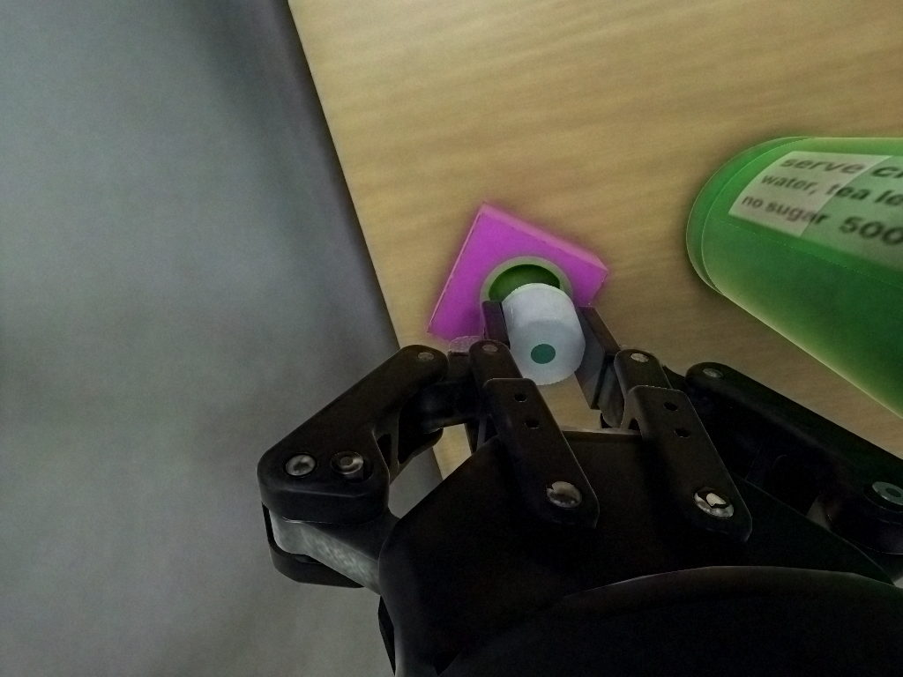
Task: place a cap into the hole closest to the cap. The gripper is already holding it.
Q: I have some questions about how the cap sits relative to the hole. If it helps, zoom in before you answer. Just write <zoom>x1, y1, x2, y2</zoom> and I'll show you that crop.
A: <zoom>460, 200, 630, 370</zoom>
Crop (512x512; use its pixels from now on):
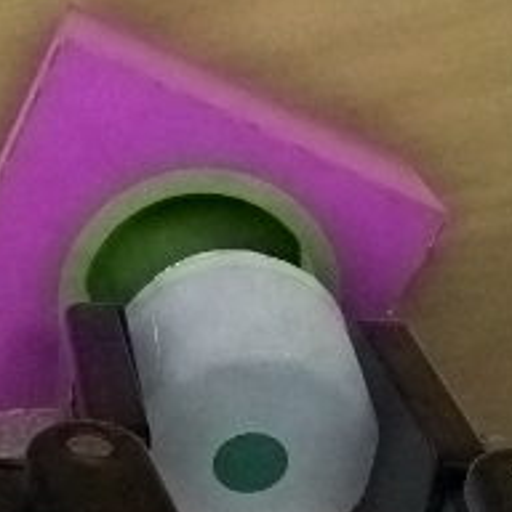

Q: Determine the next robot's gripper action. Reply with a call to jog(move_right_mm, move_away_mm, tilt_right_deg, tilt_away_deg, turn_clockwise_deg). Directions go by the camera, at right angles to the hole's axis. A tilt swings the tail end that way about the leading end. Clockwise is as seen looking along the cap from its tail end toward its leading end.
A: jog(-2.4, -2.5, -1, -11, 0)
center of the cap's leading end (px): [221, 334]
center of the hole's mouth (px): [197, 306]
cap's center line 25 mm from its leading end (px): [246, 444]
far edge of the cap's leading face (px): [234, 411]
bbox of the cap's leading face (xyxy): [125, 248, 319, 413]
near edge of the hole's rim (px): [177, 195]
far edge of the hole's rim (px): [216, 409]
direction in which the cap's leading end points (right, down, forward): [0.04, -0.57, 0.82]
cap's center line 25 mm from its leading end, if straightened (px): [236, 410]
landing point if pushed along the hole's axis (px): [218, 319]
